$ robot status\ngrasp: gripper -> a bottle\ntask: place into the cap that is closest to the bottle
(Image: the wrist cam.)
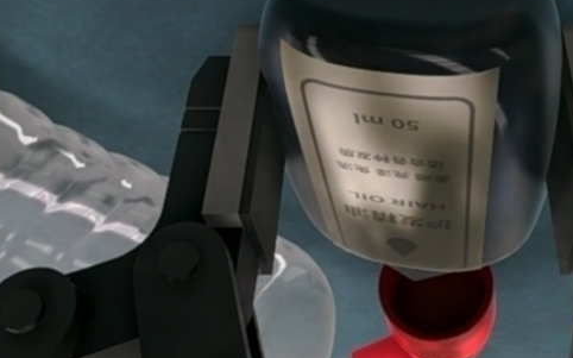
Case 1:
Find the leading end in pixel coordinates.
(423, 228)
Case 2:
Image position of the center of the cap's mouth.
(435, 282)
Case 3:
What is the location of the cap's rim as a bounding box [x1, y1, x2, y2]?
[384, 236, 485, 333]
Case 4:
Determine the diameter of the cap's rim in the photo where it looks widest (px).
103 px
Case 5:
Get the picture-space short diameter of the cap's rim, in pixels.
97 px
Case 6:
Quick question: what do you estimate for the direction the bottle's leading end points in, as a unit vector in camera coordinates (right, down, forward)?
[0.05, 0.60, 0.80]
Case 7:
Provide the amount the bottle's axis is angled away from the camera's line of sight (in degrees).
24°
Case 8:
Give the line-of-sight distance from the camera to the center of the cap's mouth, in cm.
20.3 cm
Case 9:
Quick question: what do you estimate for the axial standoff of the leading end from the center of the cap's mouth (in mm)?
27.5 mm
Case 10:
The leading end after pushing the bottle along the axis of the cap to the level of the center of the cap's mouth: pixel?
(433, 277)
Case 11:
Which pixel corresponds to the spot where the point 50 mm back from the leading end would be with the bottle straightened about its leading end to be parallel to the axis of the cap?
(395, 102)
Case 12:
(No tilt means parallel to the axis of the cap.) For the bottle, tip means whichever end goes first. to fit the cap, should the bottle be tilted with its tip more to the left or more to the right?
right
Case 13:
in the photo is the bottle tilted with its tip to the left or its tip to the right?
left
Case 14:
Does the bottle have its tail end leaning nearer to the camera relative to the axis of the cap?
yes
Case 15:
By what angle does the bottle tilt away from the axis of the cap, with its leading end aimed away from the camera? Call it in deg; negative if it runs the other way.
5
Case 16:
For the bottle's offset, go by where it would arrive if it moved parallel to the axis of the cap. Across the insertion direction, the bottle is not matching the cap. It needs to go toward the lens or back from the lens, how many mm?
Toward the lens, 1.6 mm.
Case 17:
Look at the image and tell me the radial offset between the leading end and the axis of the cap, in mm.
1.6 mm
